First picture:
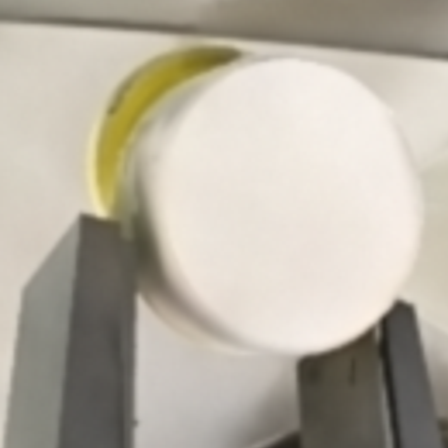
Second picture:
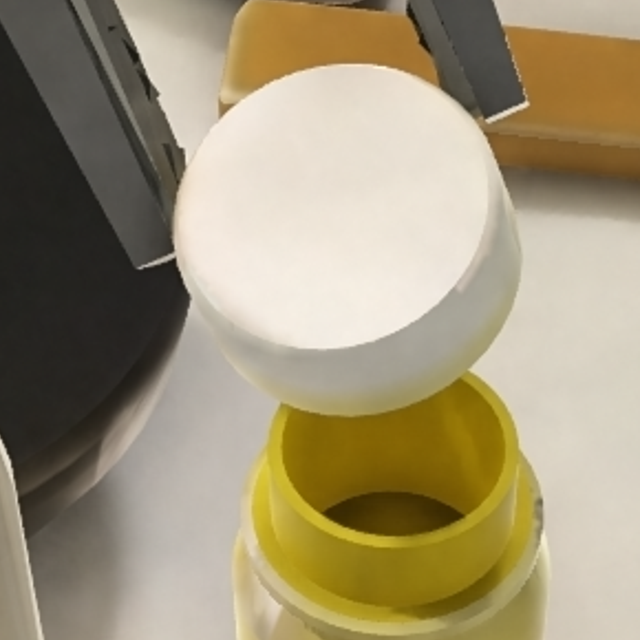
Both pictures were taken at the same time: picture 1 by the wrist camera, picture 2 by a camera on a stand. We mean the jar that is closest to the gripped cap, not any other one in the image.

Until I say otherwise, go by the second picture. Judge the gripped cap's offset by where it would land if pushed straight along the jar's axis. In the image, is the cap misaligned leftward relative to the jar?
Yes

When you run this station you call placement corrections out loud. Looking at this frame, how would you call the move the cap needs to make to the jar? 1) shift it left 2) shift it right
2

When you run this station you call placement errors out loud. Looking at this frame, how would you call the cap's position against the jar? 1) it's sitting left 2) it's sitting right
1

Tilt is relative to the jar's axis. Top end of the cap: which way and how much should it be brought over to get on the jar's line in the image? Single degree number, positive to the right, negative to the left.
11°

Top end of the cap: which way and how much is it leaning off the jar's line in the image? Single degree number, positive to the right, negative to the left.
-11°

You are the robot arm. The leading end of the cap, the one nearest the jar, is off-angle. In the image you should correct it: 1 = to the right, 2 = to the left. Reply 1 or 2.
2

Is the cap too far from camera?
Yes

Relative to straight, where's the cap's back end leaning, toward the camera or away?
It's leaning toward the camera.

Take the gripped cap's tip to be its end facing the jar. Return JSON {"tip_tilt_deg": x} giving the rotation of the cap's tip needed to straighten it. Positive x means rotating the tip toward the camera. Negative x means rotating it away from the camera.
{"tip_tilt_deg": 16}
